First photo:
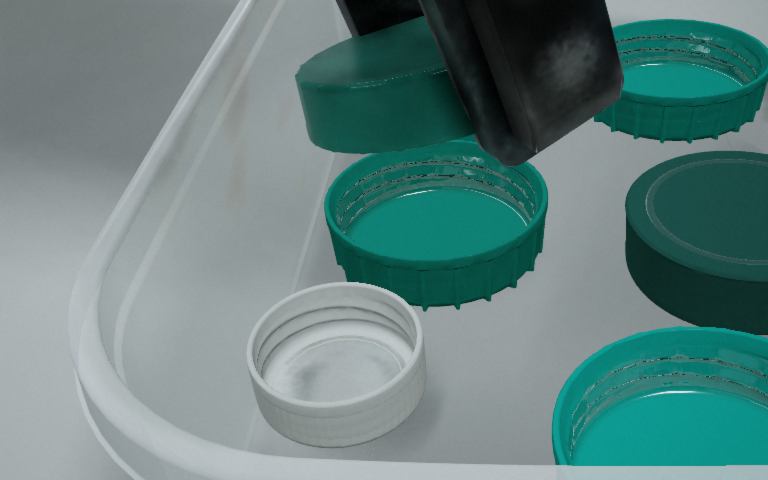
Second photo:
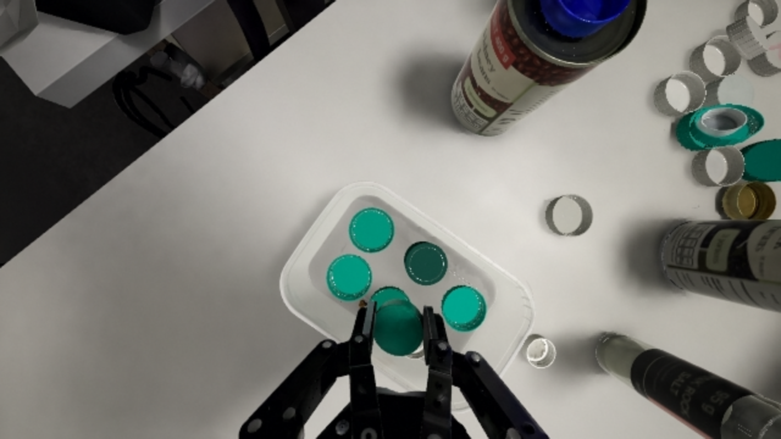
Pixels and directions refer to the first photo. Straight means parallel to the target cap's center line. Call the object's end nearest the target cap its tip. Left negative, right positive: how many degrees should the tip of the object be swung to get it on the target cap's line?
-8.5°
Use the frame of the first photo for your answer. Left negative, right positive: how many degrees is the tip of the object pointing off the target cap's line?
8.5°
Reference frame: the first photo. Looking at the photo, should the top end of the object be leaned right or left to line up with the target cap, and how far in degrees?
Right, 8.5°
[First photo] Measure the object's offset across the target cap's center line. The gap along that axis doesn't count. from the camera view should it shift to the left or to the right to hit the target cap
to the left
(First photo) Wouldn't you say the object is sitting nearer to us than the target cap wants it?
Yes
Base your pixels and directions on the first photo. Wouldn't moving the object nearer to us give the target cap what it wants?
No
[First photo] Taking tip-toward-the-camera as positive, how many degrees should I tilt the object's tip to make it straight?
-11.2 degrees
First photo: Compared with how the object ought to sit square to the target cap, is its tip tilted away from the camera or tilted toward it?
Toward it
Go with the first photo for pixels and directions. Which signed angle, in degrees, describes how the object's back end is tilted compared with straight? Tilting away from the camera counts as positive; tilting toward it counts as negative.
+11.2°
